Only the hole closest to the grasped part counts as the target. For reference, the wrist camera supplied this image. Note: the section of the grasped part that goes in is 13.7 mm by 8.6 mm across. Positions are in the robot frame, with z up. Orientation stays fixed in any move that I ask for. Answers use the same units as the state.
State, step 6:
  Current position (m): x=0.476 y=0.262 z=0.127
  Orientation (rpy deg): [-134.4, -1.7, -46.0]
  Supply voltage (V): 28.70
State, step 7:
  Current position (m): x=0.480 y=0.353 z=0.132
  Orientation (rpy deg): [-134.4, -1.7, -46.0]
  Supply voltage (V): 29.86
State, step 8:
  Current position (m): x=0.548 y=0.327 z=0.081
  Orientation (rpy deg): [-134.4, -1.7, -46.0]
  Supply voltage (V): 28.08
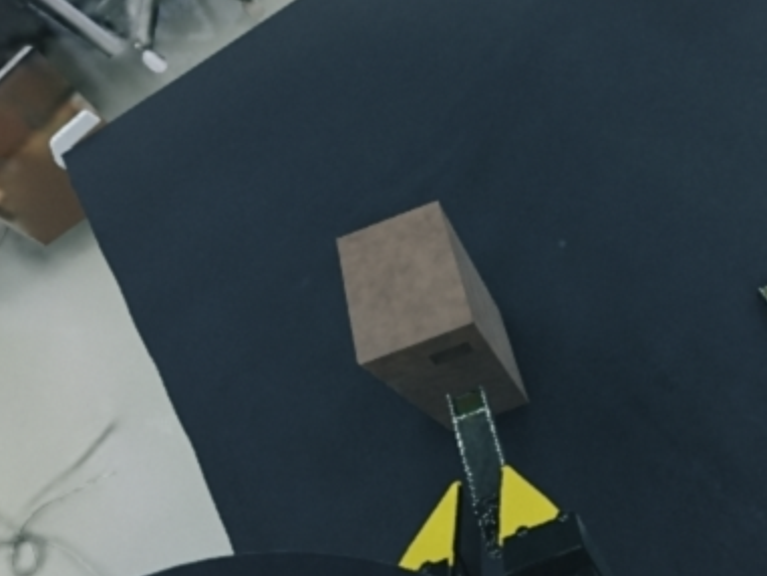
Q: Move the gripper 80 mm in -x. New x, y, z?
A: x=0.468 y=0.327 z=0.081

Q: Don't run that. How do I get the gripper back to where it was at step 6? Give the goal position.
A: x=0.476 y=0.262 z=0.127
